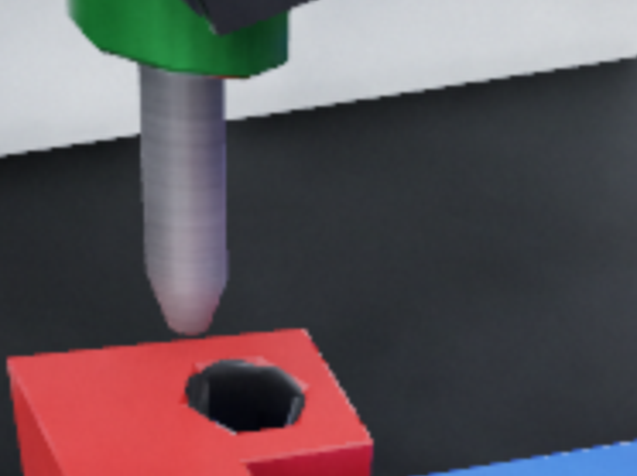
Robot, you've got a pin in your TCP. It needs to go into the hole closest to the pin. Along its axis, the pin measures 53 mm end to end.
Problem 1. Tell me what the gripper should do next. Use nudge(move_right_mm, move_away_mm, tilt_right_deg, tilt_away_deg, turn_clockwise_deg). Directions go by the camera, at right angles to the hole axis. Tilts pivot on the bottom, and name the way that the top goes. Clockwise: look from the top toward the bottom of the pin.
nudge(4.5, -5.1, 0, -14, 0)
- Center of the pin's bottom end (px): (188, 328)
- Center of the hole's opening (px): (247, 394)
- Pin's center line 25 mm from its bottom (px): (181, 35)
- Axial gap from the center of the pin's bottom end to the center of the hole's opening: 2.6 mm
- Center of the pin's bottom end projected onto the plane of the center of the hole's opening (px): (188, 351)
